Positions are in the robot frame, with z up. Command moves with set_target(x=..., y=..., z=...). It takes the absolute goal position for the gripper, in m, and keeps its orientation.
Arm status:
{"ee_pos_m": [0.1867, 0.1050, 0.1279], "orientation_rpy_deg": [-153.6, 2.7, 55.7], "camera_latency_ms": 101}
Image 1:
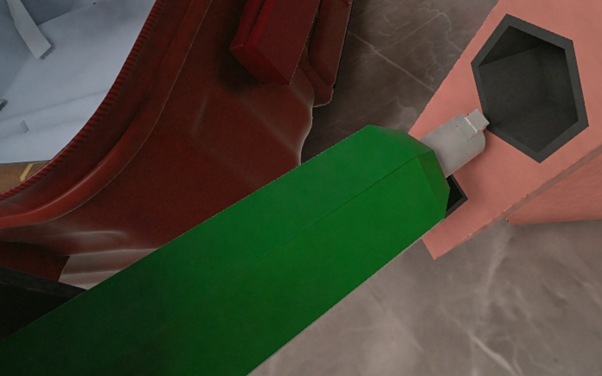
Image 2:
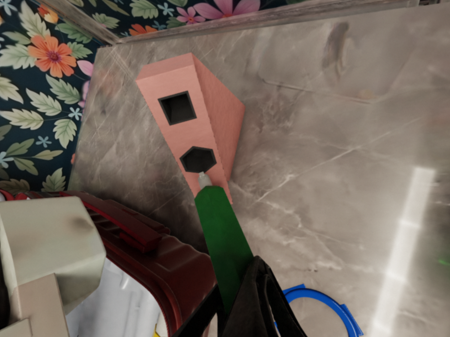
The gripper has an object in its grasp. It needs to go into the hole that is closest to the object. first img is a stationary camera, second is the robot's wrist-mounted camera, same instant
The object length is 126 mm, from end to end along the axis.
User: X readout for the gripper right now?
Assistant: 0.1867
